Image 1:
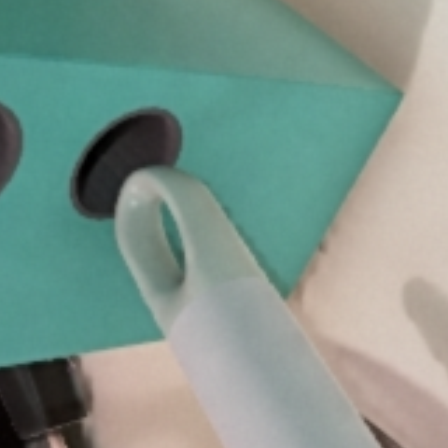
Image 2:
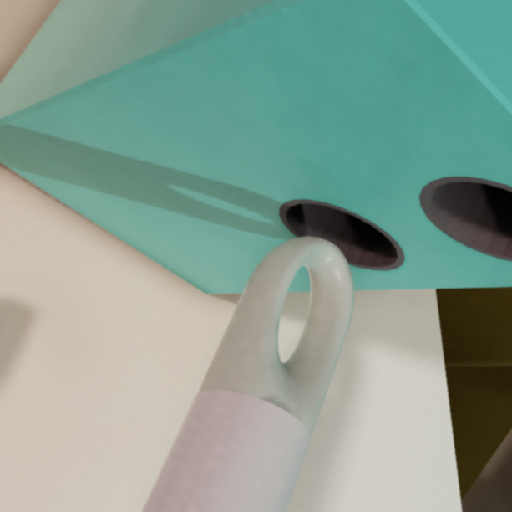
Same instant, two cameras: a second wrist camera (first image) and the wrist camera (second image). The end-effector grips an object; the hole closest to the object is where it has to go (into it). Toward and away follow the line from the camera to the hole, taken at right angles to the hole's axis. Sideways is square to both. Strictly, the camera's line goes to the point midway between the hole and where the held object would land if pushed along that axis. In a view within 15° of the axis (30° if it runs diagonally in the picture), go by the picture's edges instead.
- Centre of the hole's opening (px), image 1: (127, 165)
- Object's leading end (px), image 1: (140, 181)
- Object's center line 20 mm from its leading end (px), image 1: (206, 291)
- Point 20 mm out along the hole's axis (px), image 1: (224, 262)
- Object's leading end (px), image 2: (322, 245)
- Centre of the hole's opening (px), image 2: (341, 236)
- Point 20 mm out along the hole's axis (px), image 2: (277, 381)
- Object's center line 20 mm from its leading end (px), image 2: (267, 383)
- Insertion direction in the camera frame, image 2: [0.34, -0.83, 0.45]
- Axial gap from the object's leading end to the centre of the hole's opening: 2.0 mm
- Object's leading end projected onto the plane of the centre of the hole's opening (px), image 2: (328, 232)
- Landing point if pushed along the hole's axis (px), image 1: (131, 172)

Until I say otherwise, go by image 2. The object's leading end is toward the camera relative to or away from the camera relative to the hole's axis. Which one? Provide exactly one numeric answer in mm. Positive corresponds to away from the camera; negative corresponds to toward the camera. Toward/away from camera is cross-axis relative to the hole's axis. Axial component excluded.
0.5

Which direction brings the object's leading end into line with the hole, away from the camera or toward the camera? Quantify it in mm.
Toward, 0.5 mm

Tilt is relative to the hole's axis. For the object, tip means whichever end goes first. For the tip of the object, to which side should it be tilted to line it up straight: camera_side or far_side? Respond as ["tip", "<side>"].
["tip", "camera_side"]

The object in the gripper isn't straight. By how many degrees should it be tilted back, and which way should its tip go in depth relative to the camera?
12.4°, tip toward the camera

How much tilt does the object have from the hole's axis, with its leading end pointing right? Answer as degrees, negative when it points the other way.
-2.5

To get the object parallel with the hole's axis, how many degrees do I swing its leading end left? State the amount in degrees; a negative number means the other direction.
-2.5
